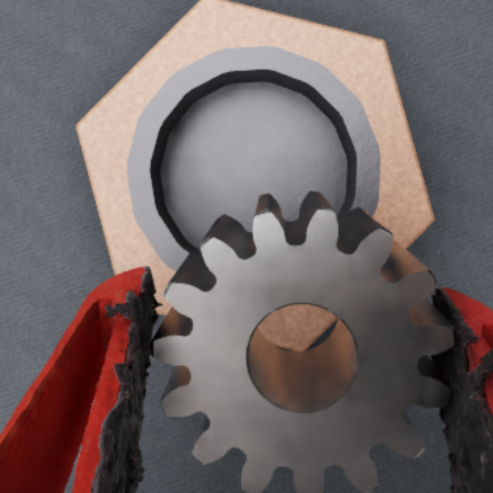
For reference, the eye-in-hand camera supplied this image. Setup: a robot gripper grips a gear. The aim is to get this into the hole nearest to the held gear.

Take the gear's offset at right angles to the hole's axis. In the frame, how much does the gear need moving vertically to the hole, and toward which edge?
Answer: 25.3 mm, toward the top edge

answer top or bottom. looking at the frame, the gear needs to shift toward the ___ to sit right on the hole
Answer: top

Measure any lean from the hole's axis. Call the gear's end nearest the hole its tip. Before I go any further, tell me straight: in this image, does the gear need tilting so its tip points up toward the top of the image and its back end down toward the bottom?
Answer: No

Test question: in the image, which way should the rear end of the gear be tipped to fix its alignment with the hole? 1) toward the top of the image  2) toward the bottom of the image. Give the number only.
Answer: 1

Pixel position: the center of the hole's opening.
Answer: [253, 172]

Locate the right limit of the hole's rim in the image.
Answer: [358, 171]

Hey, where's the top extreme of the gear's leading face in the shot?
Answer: [296, 189]

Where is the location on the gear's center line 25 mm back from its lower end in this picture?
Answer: [302, 356]

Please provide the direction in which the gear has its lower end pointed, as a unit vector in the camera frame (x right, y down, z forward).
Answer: [0.06, -0.06, 1.00]

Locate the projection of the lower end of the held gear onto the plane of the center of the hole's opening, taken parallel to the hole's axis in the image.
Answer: [289, 290]

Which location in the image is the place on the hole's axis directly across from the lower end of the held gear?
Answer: [252, 166]

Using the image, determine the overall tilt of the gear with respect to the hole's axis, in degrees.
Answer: 6°
